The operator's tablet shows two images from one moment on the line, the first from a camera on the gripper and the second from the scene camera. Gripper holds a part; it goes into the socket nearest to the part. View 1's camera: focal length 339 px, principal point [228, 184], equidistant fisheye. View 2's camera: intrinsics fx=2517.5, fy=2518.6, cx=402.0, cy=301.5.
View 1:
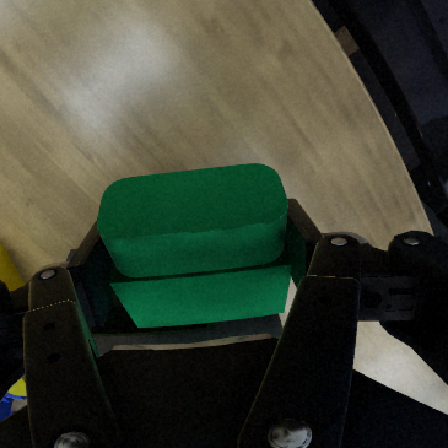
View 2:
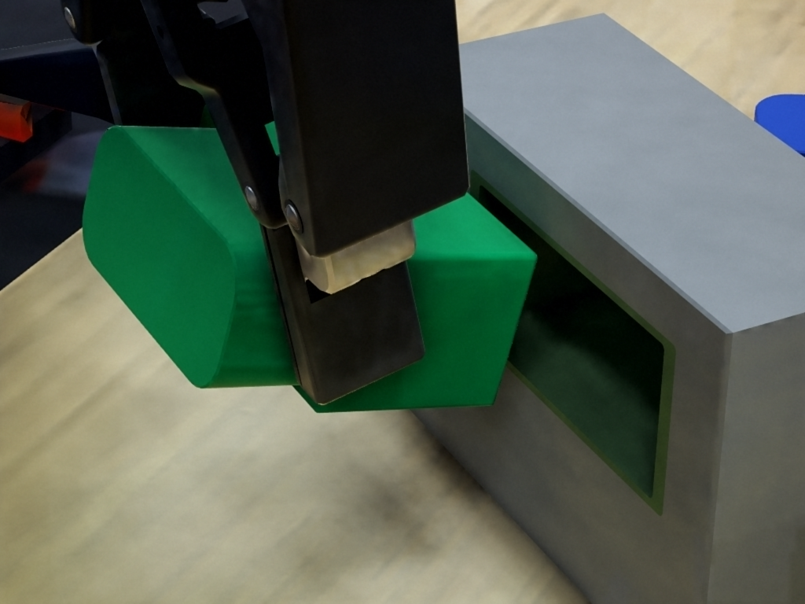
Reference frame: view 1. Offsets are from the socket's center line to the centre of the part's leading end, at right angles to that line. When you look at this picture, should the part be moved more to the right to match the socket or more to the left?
left
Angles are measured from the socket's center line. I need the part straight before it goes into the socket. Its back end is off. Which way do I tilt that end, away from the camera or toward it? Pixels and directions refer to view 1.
Away from the camera.
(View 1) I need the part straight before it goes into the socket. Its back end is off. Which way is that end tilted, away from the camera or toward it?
Toward the camera.
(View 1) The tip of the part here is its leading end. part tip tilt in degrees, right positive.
4
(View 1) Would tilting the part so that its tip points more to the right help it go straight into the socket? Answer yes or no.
no
